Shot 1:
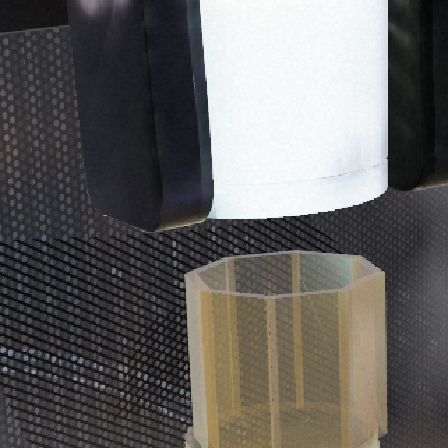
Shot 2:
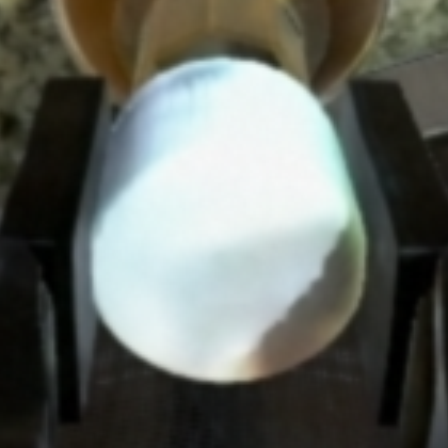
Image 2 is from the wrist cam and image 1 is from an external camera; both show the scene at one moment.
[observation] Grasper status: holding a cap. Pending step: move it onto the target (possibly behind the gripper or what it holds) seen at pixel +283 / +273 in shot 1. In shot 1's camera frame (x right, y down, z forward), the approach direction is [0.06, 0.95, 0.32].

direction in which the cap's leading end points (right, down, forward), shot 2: [-0.03, -0.39, 0.92]
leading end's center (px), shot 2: (222, 166)
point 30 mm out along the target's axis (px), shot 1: (275, 28)
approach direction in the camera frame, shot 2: [-0.02, -0.40, 0.92]
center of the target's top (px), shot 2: (219, 109)
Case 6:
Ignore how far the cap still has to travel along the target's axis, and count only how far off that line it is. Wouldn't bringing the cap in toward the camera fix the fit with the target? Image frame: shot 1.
Yes
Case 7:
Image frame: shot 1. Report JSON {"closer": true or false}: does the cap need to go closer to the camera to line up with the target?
{"closer": true}
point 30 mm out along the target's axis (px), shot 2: (219, 236)
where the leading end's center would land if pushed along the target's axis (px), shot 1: (268, 269)
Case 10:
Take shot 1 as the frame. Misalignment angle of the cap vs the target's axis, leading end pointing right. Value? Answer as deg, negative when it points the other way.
1
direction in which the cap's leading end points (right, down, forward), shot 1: [0.07, 0.94, 0.33]
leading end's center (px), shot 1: (265, 192)
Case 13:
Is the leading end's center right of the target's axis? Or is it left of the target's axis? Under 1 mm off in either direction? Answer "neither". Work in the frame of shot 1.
left
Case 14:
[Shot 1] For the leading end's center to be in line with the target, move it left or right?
right
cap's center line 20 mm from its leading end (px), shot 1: (257, 29)
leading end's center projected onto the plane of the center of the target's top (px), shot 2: (222, 130)
